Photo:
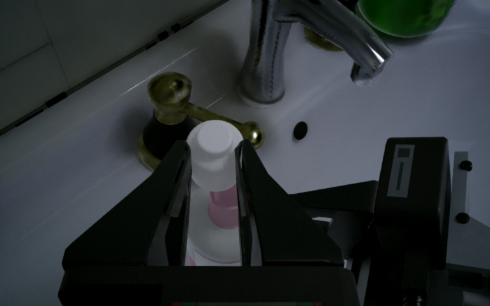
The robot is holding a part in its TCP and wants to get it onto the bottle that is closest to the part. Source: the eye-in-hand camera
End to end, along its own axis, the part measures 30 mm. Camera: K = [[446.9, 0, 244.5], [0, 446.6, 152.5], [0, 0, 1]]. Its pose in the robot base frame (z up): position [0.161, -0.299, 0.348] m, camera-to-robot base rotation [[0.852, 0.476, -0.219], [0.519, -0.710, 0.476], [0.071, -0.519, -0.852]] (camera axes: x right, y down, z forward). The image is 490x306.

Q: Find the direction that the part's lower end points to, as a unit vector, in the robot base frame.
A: [-0.03, 0.12, -0.99]
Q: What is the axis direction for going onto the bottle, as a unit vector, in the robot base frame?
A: [0.00, 0.00, -1.00]
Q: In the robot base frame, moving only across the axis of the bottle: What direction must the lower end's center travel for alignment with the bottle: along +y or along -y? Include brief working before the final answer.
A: Move right ≈ 6.7 mm, along [0.87, 0.49, 0.00]
Move farther from the camera ≈ -7.0 mm, along [-0.49, 0.87, 0.00]
y: 6.7 × 0.49 + -7.0 × 0.87 = -2.8 mm
Answer: -y
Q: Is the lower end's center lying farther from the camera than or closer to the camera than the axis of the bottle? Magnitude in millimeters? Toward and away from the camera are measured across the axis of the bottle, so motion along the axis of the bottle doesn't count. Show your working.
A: Lower end at (216, 166), bottle at (229, 192)
Gap along the axis ≈ 10.7 mm
Pushed straight on, it lands at (215, 177)
Its miss has a component of 13.7 px farther from the camera
Scale that way ≈ 1.96 px/mm
Offset = 13.7 / 1.96 = 7.0 mm
Answer: farther, 7.0 mm
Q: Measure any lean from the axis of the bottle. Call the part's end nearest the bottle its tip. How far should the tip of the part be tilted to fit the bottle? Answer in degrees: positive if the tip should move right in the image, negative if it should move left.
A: -2°
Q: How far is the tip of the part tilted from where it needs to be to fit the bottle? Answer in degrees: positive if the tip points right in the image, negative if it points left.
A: +2°
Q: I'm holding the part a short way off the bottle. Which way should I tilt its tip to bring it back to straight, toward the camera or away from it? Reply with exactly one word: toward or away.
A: toward
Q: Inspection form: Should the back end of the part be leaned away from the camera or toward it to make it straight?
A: The back end should be leaned 7° away from the camera.
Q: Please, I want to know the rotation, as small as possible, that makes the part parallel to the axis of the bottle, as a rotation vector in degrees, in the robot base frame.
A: [-7, -2, 0]
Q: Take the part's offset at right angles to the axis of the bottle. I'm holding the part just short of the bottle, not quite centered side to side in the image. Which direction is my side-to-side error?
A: Leftward.
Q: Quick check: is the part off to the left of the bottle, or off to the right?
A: It's off to the left.
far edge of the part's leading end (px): (217, 142)
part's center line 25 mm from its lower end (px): (214, 141)
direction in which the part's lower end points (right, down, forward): [-0.04, 0.41, 0.91]
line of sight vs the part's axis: 23°
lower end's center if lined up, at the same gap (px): (230, 181)
